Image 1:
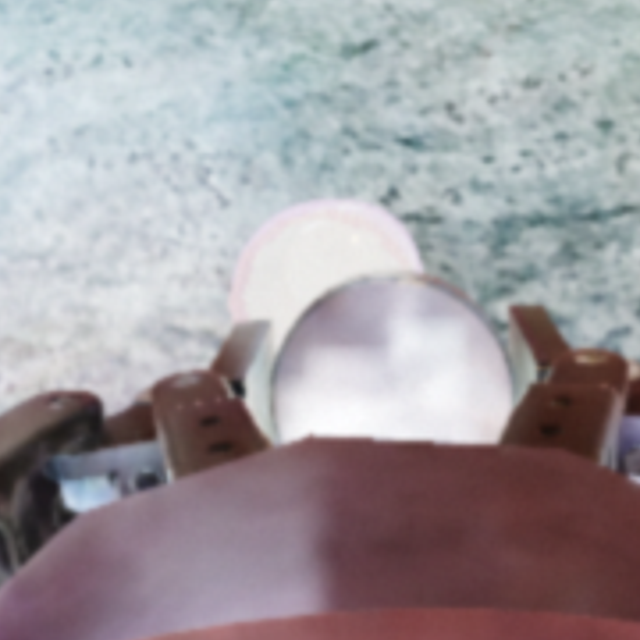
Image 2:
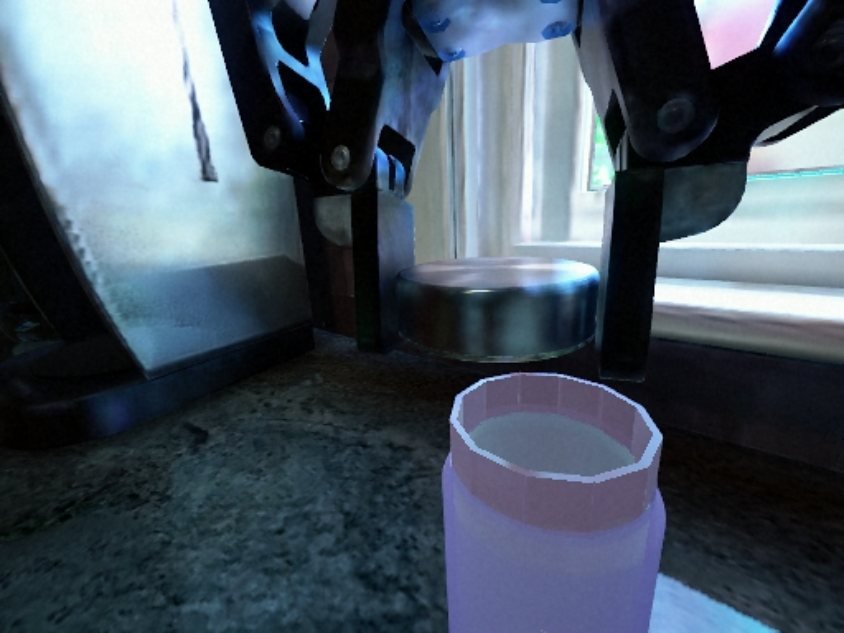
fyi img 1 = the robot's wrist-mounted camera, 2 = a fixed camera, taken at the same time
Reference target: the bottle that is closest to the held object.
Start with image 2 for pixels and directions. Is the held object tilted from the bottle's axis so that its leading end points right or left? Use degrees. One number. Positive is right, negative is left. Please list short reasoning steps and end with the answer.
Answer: Leading end at (491, 326)
10 mm back along its center line: (492, 284)
If it were straight, that would be at (491, 284)
The difference has a component of 0.2 px right
At about 4.39 px/mm, that's 0.2 / 4.39 = 0.0 mm
Its tail end leans asin(0.0 / 10) = 0° that way
Answer: 0

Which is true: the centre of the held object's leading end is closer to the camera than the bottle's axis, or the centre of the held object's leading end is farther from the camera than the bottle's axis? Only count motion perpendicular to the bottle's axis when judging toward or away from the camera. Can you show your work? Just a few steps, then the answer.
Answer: Leading end at (491, 326), bottle at (546, 413)
Gap along the axis ≈ 12.7 mm
Pushed straight on, it lands at (491, 374)
Its miss has a component of 34.2 px farther from the camera
Scale that way ≈ 2.11 px/mm
Offset = 34.2 / 2.11 = 16.2 mm
Answer: farther
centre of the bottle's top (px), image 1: (322, 306)
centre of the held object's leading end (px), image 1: (393, 386)
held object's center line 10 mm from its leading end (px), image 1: (393, 396)
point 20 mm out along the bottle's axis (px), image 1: (313, 318)
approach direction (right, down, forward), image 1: [0.03, -0.21, 0.98]
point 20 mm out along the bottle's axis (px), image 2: (551, 316)
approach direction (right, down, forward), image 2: [0.05, 0.96, 0.28]
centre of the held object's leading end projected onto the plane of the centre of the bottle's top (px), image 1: (394, 374)

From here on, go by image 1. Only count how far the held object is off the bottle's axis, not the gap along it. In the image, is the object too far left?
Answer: No

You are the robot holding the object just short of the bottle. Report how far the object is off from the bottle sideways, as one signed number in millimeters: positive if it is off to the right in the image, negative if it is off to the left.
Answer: +14.6 mm
